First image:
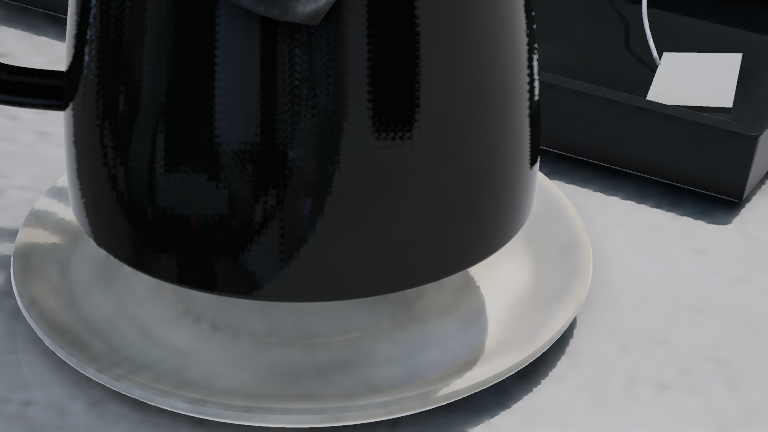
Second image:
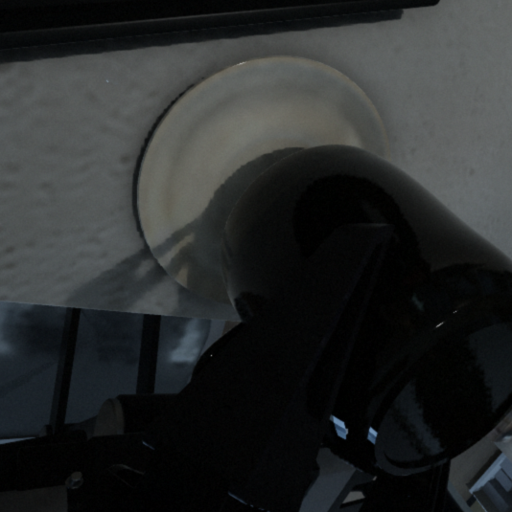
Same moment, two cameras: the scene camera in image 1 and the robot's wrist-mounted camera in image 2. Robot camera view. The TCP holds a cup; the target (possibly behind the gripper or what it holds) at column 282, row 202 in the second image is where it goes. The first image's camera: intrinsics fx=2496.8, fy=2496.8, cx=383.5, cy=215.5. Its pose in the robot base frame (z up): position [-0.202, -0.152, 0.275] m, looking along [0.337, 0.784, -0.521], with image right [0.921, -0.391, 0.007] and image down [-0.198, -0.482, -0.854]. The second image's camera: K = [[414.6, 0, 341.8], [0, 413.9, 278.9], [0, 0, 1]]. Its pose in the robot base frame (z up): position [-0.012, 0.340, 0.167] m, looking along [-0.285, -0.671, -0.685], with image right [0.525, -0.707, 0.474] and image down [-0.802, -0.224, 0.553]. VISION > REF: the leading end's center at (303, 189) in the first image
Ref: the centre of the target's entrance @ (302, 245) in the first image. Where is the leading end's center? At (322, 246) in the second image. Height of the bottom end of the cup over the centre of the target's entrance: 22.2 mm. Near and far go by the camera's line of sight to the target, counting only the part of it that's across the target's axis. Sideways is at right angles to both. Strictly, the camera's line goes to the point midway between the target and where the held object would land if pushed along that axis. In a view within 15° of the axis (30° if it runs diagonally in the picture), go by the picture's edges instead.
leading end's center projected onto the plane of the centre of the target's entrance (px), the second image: (301, 222)
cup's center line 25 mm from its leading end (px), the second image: (349, 275)
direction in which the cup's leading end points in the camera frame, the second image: [-0.45, -0.52, 0.73]
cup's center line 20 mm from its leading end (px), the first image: (302, 94)
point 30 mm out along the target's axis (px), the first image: (300, 114)
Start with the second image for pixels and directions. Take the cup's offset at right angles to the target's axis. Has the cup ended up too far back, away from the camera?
Yes
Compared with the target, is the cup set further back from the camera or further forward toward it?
Further back
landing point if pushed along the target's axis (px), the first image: (304, 287)
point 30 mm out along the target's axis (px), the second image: (310, 234)
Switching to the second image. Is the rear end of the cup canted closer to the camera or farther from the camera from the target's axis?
closer
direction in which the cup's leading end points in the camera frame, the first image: [-0.01, 0.88, 0.47]
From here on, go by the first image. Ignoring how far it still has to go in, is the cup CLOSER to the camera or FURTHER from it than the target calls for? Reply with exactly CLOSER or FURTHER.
CLOSER
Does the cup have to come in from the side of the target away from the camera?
No
